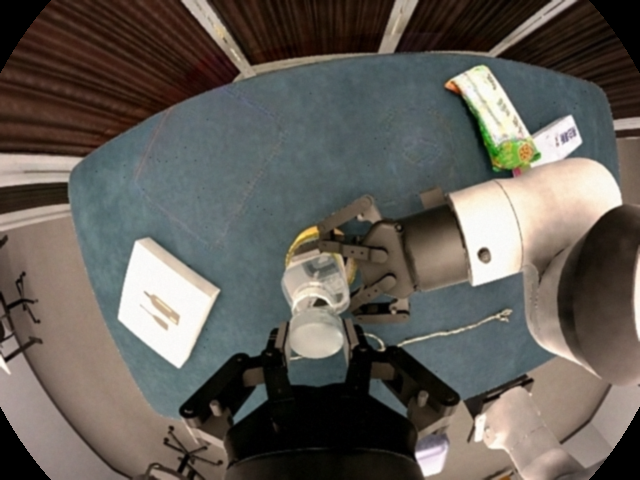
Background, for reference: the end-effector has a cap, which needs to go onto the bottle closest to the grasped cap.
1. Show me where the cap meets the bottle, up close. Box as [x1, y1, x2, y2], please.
[260, 250, 360, 350]
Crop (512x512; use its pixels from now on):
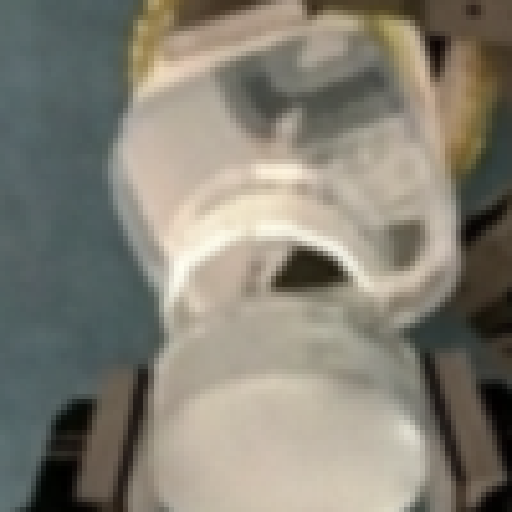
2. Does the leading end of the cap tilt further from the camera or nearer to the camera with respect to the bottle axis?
Nearer
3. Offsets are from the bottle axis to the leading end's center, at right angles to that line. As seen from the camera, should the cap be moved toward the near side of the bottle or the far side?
near
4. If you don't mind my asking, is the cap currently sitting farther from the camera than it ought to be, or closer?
farther
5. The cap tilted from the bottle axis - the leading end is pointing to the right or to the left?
Left
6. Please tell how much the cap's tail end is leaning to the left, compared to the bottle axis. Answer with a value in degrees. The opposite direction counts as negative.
-7
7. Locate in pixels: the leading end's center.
(286,387)
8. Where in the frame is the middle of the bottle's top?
(271,324)
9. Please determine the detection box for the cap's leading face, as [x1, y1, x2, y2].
[153, 289, 419, 471]
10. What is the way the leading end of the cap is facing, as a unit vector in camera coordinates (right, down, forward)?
[-0.05, -0.44, 0.90]
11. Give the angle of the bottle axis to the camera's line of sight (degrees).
29°
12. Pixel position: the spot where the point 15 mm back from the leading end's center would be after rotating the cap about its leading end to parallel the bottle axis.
(280,441)
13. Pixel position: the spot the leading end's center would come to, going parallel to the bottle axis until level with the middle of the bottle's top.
(290,356)
